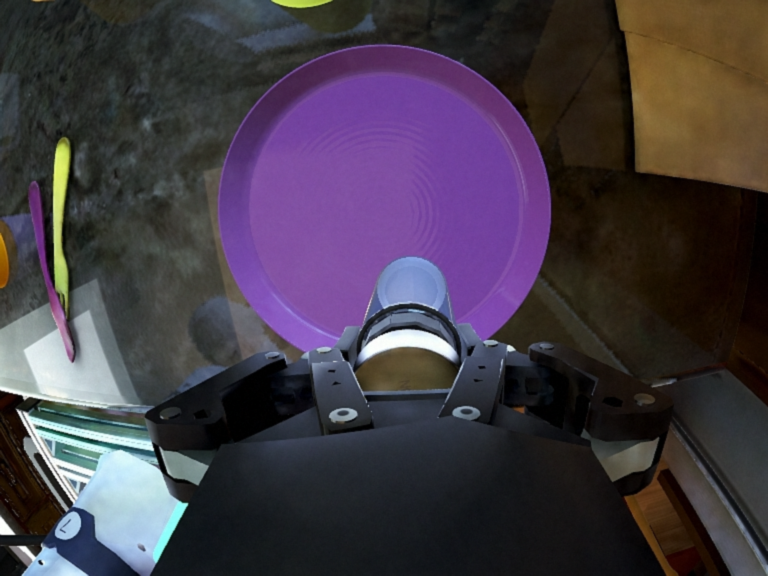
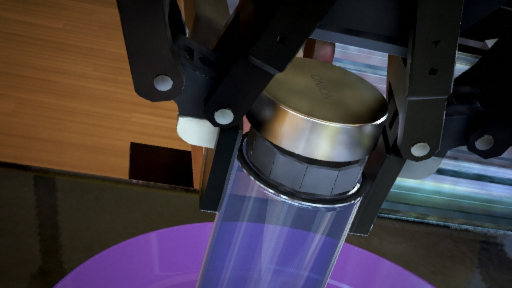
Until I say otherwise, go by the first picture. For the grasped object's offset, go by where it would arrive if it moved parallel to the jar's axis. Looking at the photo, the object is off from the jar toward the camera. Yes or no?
No
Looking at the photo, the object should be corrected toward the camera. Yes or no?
Yes
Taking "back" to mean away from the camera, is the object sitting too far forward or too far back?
too far back
